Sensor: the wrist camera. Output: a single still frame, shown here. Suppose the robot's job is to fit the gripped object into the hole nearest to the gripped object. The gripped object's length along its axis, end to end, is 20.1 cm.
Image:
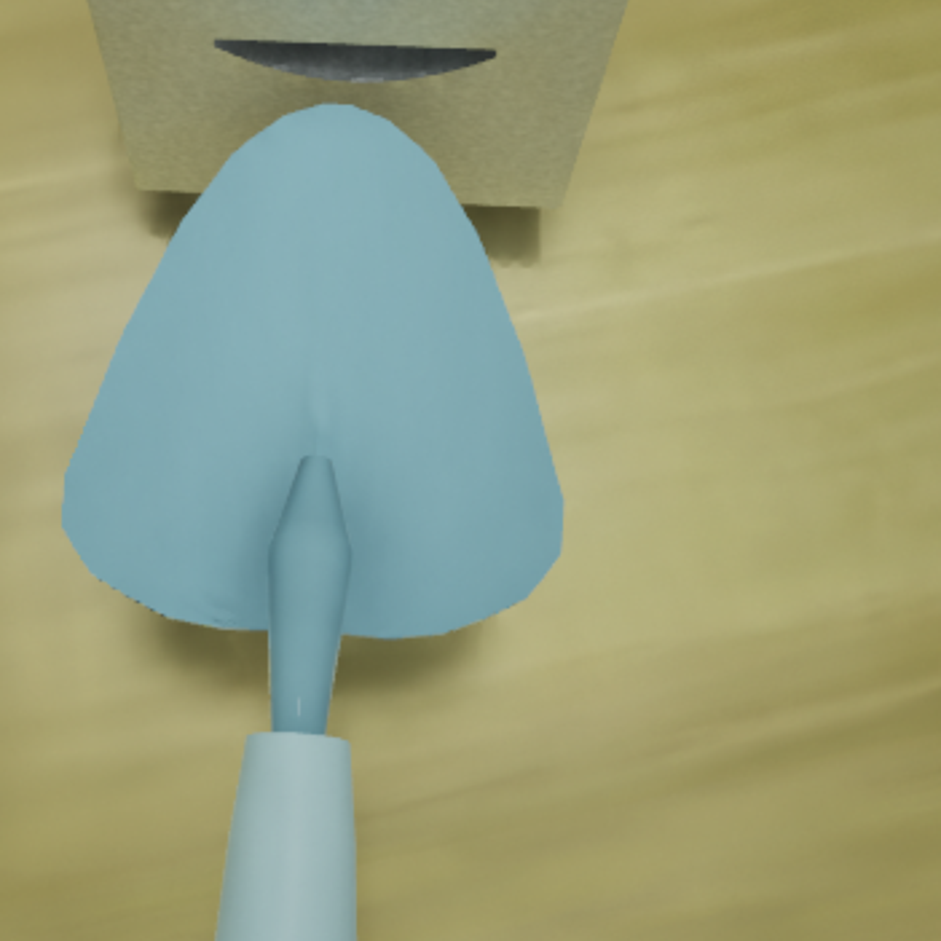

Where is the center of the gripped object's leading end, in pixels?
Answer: (336,106)
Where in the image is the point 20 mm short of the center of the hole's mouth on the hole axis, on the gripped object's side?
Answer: (348,162)
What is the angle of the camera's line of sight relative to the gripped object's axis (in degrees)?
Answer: 56°
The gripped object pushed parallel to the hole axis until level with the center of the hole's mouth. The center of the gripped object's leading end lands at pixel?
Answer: (338,70)
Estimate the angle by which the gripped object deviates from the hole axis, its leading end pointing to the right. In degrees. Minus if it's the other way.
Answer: 0
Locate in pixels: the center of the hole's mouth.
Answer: (354,63)
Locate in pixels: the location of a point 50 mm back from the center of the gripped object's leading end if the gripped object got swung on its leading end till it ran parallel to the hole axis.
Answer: (320,375)
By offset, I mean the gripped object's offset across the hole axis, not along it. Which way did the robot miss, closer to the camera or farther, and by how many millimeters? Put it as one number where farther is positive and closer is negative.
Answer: +2 mm
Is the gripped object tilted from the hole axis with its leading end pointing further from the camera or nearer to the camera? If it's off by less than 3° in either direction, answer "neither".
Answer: neither
